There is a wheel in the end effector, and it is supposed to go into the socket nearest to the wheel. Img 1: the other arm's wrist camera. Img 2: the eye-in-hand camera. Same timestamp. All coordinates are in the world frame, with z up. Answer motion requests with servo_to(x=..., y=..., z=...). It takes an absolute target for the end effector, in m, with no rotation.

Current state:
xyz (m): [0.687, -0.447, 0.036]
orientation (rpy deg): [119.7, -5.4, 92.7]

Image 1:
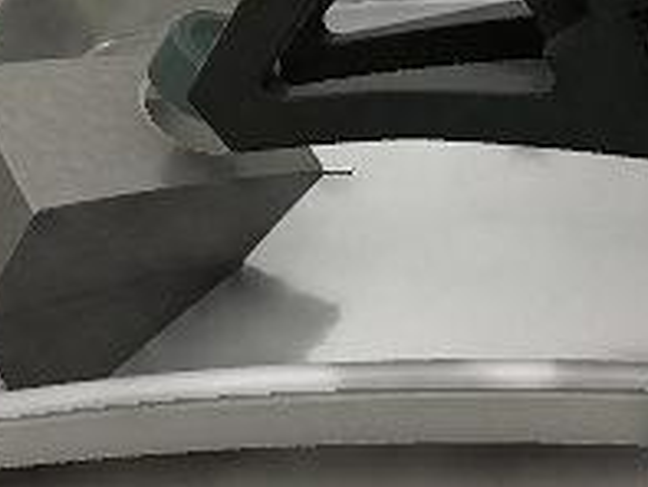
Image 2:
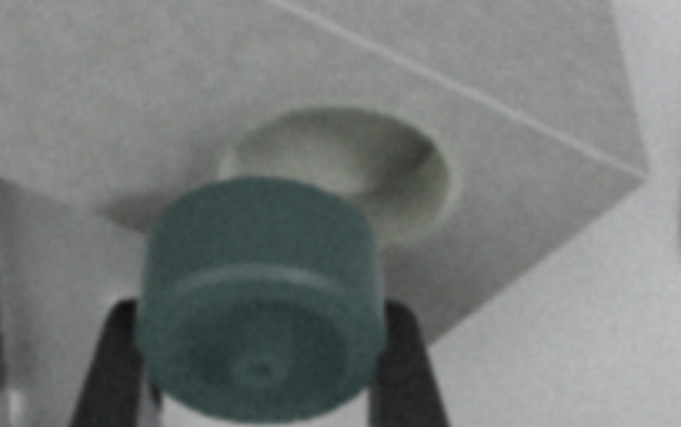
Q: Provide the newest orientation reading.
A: [119.7, -5.4, 92.7]
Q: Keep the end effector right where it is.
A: servo_to(x=0.687, y=-0.447, z=0.036)
